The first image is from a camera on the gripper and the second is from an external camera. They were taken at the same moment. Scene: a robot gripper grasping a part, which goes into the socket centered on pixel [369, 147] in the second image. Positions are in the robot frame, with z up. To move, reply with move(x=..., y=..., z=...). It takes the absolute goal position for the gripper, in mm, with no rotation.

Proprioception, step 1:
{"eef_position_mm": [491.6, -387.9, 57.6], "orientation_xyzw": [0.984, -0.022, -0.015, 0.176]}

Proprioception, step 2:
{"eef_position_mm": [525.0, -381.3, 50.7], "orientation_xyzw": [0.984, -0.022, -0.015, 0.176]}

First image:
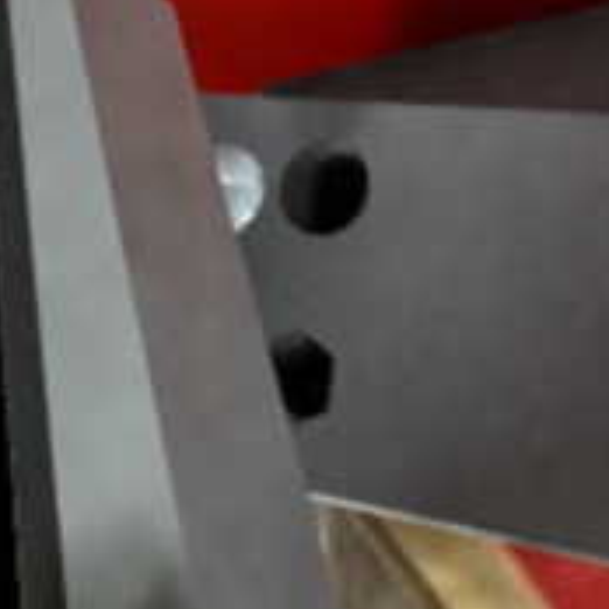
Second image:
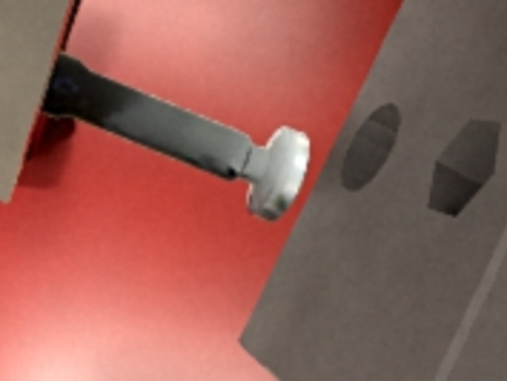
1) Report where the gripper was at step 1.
[491.6, -387.9, 57.6]
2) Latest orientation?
[0.984, -0.022, -0.015, 0.176]
